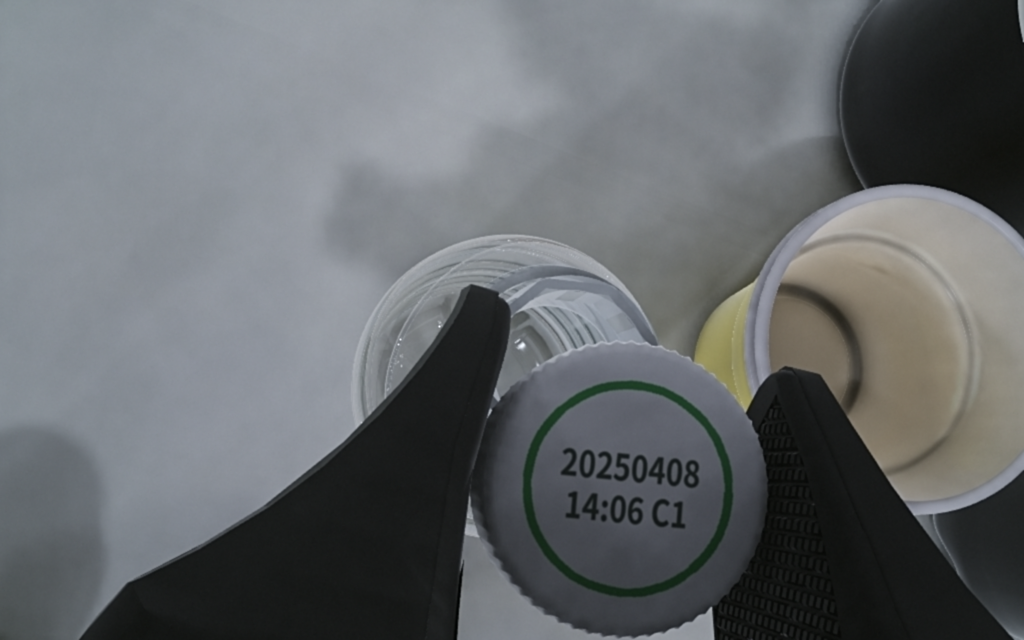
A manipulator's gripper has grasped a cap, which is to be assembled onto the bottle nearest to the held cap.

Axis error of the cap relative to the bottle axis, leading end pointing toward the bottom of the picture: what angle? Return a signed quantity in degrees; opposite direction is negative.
2
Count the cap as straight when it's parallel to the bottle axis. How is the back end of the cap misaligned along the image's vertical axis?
Tilted up
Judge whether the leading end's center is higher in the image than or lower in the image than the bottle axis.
Lower
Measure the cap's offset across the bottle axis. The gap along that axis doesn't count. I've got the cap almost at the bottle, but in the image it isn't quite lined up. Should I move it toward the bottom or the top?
top
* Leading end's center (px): (603, 484)
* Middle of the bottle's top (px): (571, 368)
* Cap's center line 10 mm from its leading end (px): (620, 486)
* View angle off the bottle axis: 11°
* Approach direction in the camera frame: [-0.13, 0.09, 0.99]
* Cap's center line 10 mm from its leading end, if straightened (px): (622, 489)
